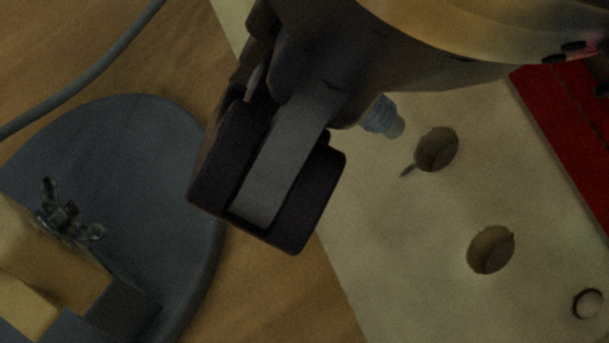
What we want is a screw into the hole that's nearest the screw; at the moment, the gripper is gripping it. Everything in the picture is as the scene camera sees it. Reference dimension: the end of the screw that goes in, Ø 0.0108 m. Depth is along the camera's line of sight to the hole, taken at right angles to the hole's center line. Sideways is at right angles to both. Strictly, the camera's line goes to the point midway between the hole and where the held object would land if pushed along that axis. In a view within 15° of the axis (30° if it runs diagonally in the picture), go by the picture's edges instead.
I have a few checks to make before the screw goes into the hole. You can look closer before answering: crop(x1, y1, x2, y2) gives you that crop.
crop(360, 60, 510, 210)
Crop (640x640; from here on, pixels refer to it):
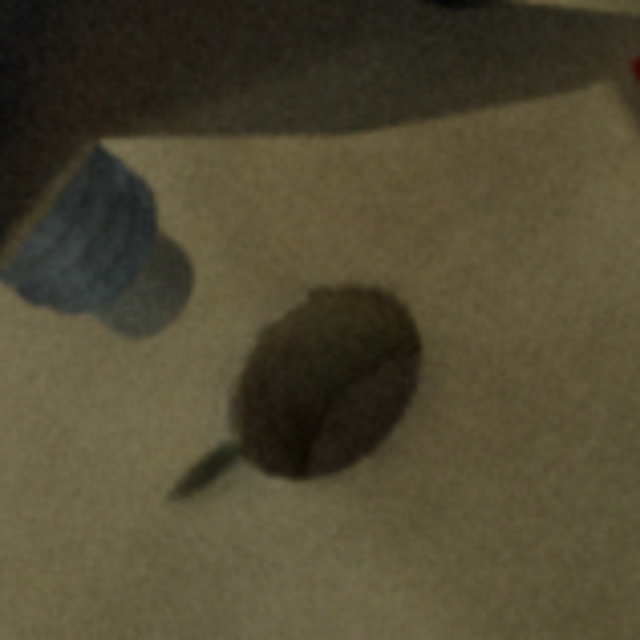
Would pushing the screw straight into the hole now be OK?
Not yet. Swing the screw's back end 2° up in the image and 3° towards the camera, pivoting on its leading end. Move the screw 3 mm up in the image and 5 mm towards the camera. Then push it straight in.
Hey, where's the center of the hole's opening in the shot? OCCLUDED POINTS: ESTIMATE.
(325, 381)
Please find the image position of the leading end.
(152, 294)
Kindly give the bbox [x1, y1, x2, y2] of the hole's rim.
[231, 285, 419, 478]
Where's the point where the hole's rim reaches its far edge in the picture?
(266, 327)
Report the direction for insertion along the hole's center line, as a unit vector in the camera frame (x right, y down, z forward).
[0.55, 0.45, 0.70]
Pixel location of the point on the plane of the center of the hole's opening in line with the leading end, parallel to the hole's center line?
(251, 383)
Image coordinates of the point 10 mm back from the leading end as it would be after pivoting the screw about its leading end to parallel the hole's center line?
(73, 222)
